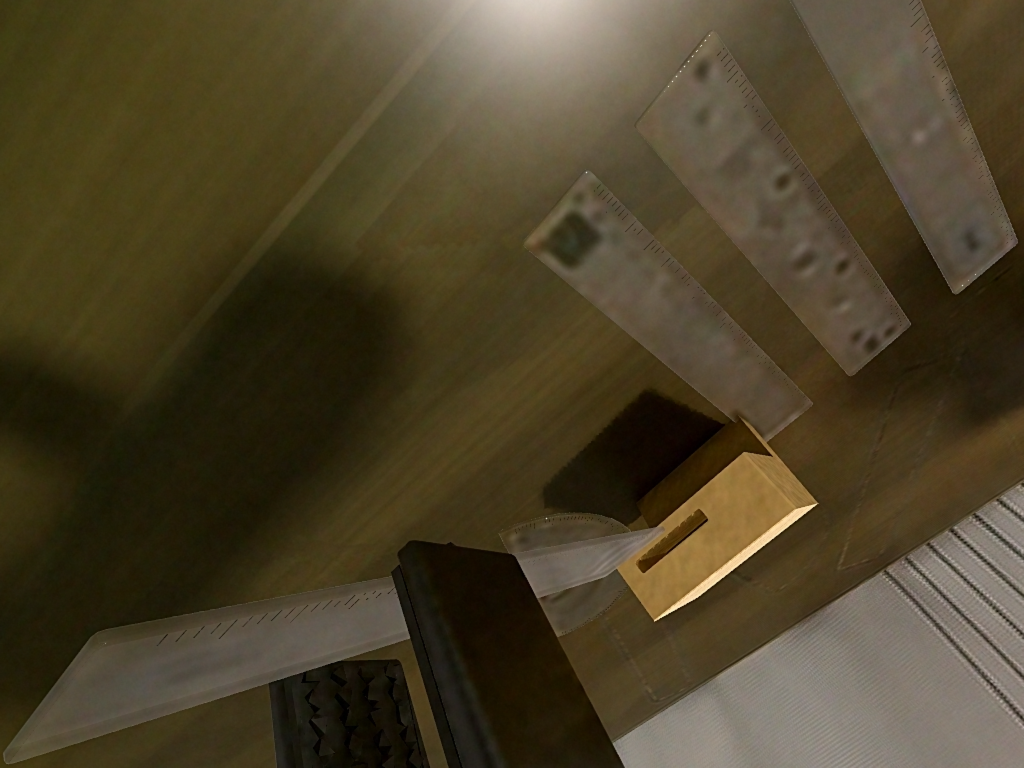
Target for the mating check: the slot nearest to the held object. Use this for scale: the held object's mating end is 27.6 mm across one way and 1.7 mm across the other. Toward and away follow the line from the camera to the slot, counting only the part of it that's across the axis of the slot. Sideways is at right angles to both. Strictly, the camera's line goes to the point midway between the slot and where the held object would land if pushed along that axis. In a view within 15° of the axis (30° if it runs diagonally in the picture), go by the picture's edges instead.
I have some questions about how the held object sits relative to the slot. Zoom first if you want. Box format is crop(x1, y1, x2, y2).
crop(510, 390, 780, 660)
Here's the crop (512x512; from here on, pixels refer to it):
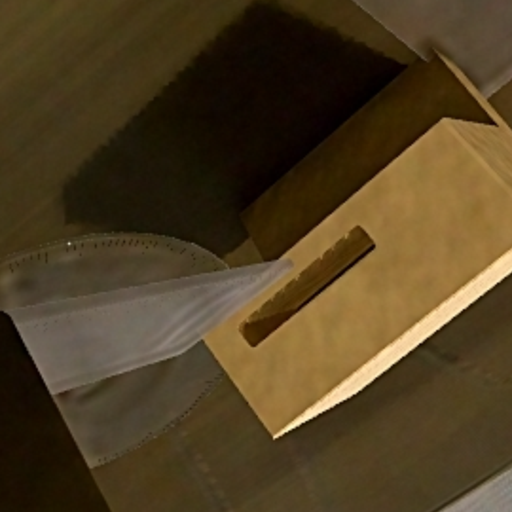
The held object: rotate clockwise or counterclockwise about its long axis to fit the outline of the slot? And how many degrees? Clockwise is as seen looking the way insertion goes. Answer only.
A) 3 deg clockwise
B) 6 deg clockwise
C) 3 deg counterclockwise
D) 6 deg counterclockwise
C
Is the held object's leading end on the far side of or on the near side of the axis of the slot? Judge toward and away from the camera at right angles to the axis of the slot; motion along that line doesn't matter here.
far side
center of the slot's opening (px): (304, 287)
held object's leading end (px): (235, 306)
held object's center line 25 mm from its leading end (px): (171, 323)
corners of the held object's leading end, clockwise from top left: (178, 344), (289, 258), (295, 266), (183, 353)
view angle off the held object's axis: 24 deg
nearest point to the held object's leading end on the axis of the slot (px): (275, 295)
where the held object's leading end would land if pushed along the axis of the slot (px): (266, 298)
